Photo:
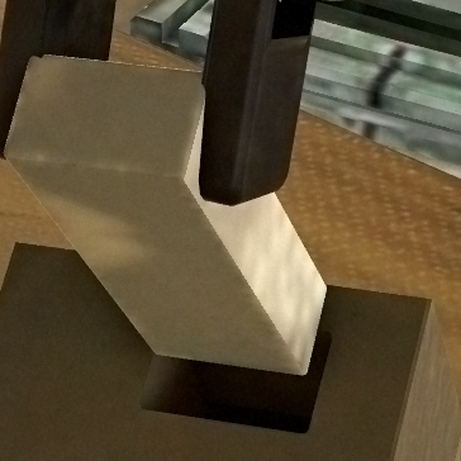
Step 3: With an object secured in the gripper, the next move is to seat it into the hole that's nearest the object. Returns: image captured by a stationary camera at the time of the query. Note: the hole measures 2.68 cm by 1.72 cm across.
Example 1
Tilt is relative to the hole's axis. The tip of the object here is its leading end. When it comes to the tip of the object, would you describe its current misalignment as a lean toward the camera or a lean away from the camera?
Away

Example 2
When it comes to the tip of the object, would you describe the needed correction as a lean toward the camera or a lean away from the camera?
Toward

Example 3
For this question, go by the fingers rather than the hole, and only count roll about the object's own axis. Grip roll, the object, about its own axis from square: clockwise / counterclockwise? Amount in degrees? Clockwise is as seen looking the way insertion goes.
Counterclockwise, 5 degrees

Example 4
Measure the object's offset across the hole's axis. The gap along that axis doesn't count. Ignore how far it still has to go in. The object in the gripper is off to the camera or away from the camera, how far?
Away from the camera, 6 mm.

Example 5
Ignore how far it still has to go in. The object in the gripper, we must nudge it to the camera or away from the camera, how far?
To the camera, 6 mm.

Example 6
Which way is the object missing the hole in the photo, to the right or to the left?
It's missing it to the right.

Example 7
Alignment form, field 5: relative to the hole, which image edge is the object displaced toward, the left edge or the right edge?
Right edge

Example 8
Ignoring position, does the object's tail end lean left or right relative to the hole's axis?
Left

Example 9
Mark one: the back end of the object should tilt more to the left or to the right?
right
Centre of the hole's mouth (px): (235, 370)
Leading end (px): (241, 321)
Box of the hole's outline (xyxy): [137, 308, 333, 434]
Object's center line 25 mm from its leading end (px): (201, 260)
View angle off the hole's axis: 28 degrees
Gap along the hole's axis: 4 mm
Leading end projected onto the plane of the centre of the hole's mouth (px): (245, 331)
